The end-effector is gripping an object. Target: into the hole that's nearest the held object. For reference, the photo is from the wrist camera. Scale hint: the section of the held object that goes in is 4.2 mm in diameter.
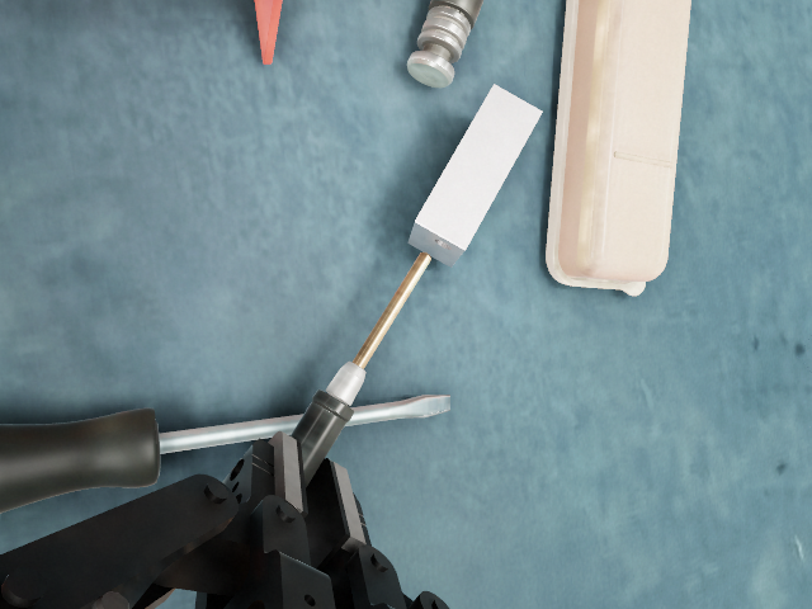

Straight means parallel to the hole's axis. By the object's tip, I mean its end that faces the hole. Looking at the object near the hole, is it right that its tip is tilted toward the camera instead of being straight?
No
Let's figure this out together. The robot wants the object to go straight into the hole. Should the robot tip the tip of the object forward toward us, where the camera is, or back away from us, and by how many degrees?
Forward toward us, 5 degrees.
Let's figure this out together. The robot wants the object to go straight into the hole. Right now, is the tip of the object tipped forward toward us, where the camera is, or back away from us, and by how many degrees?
Back away from us, 5 degrees.
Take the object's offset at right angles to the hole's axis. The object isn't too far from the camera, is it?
Yes, it is.
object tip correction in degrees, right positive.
-2
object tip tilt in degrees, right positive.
2
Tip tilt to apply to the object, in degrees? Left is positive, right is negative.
+2°
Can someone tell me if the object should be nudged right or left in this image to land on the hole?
It should be nudged right.
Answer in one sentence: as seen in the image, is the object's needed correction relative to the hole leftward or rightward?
Its needed correction is rightward.
